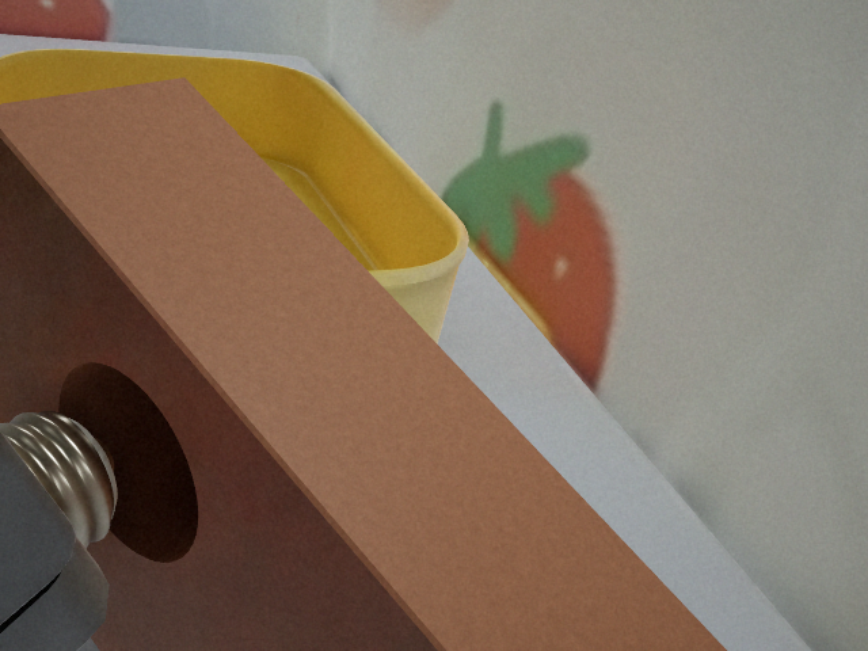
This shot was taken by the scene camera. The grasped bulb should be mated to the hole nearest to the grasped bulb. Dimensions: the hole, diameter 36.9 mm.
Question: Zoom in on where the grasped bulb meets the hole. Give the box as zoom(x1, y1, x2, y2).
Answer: zoom(0, 261, 390, 651)
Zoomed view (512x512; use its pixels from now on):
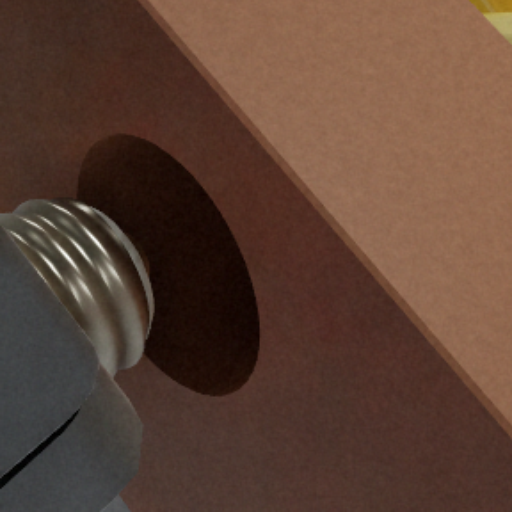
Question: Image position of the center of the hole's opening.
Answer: x=163, y=267
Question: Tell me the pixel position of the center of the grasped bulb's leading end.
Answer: x=136, y=254
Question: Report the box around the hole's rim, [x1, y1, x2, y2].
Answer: [77, 133, 259, 395]
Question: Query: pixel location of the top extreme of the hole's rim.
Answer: x=98, y=140
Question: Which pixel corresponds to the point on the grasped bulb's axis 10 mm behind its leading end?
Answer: x=68, y=290
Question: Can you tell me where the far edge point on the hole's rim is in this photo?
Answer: x=104, y=296
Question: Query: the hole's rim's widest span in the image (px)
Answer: 286
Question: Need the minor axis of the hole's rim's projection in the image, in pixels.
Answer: 142
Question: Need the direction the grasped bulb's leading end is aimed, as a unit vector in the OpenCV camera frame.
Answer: [0.60, -0.36, 0.72]
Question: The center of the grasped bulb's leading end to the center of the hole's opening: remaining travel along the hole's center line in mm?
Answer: 0 mm
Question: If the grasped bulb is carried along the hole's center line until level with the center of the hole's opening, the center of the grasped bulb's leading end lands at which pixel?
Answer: x=137, y=254
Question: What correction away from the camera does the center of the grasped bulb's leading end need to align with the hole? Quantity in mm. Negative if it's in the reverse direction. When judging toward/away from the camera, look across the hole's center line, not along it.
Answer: -5
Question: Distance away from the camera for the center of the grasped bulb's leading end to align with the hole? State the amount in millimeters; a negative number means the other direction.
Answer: -5
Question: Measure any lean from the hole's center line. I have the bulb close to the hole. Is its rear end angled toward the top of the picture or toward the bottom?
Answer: Bottom
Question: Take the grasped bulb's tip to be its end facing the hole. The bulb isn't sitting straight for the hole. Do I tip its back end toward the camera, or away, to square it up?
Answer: Toward
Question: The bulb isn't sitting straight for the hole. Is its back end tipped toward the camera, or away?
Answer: Away
